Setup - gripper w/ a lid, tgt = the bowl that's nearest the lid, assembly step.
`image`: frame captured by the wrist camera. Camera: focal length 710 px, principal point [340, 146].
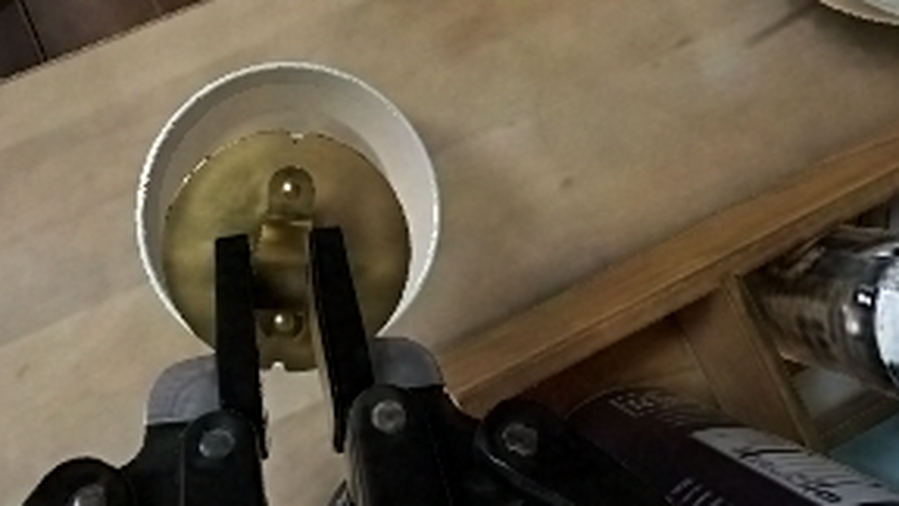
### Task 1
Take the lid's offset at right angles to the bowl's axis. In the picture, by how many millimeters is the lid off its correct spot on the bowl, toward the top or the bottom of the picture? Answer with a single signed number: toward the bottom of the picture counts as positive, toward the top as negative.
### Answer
+10.5 mm

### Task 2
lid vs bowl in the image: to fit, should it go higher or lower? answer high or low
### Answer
high

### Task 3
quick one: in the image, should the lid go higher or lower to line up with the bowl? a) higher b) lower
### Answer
a

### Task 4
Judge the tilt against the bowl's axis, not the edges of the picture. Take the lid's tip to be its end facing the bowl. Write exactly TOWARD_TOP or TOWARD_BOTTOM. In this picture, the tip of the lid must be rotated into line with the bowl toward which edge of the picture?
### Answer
TOWARD_BOTTOM
